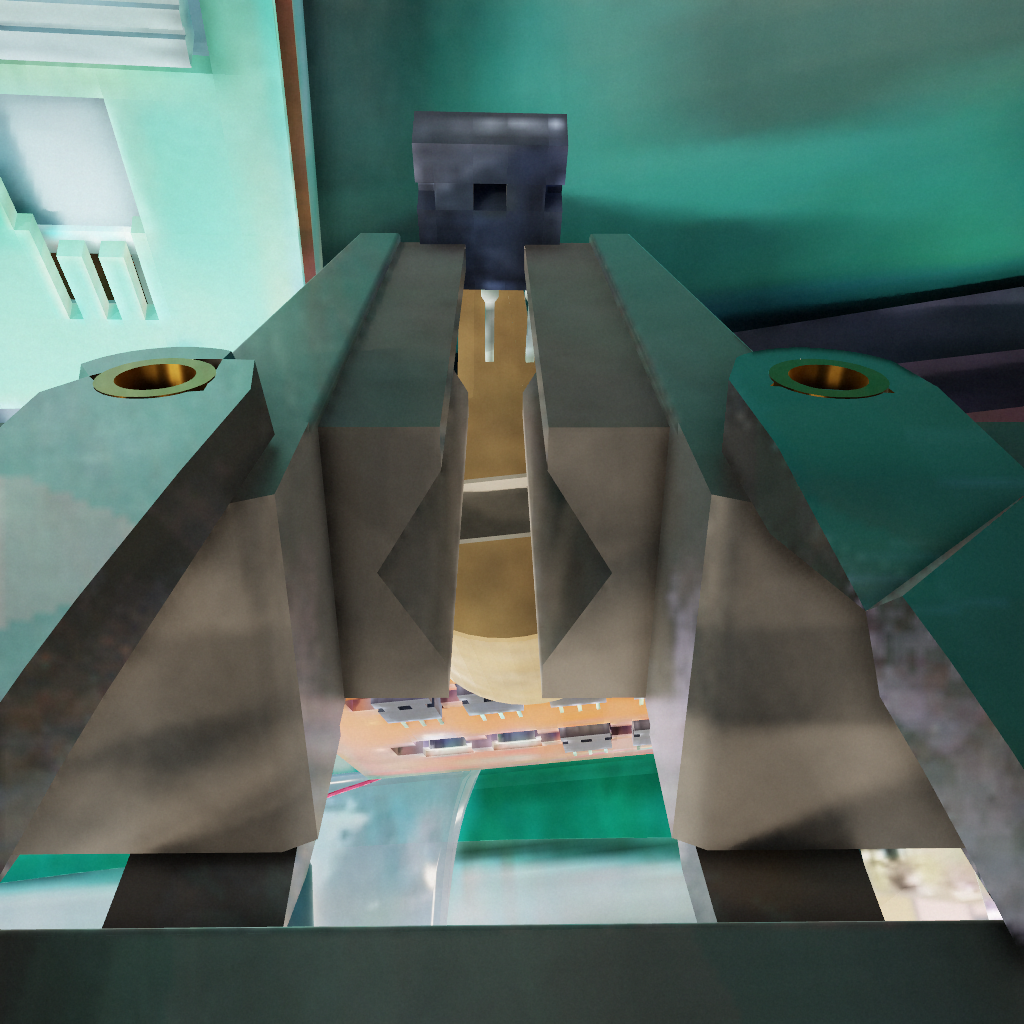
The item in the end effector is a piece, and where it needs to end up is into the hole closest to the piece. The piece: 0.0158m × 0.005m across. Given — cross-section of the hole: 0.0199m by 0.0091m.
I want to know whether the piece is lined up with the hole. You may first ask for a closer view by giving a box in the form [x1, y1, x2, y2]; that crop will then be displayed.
[210, 0, 810, 600]
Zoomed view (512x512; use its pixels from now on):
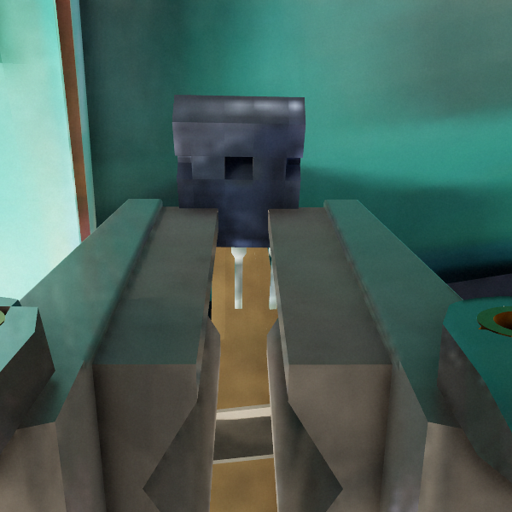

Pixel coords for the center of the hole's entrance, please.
[253, 432]

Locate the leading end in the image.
[238, 307]

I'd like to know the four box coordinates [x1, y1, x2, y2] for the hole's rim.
[195, 403, 313, 462]

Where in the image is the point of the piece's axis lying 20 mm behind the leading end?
[238, 213]

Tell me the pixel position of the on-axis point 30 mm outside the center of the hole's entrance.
[230, 335]

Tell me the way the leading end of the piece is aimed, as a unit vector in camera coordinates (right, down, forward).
[-0.02, 0.51, 0.86]

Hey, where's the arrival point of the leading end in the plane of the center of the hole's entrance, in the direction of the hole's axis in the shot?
[250, 367]

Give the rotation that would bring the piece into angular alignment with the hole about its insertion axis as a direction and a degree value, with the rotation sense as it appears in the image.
anticlockwise 4 deg

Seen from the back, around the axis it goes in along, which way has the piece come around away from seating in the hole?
Clockwise

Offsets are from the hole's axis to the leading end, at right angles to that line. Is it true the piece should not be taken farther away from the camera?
Yes

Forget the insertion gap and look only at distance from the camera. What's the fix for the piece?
Move it toward the camera.

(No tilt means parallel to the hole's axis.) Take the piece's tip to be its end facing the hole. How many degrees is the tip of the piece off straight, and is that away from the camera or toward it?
3°, toward the camera

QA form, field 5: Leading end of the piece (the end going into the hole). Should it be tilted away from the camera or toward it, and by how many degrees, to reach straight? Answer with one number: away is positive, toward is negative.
3°
